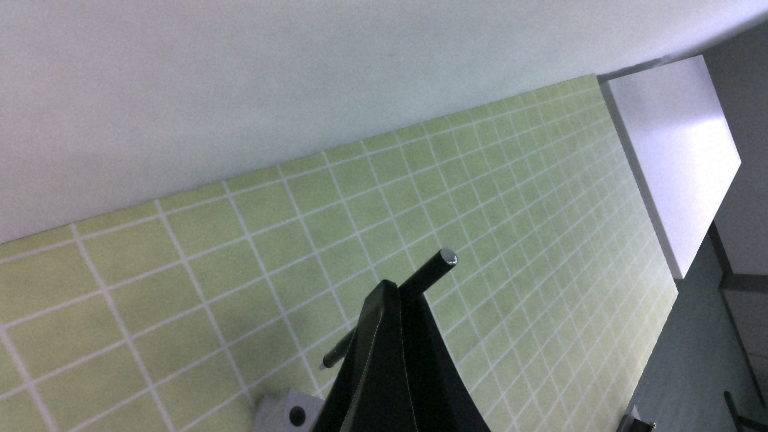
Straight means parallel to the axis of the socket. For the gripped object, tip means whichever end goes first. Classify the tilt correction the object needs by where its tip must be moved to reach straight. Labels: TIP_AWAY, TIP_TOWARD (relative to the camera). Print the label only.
TIP_TOWARD
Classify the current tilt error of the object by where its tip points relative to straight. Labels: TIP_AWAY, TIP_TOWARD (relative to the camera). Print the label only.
TIP_AWAY
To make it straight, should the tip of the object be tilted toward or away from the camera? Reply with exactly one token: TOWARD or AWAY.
TOWARD
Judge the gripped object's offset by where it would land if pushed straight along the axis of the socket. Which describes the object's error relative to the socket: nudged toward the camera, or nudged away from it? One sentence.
It's nudged away from the camera.
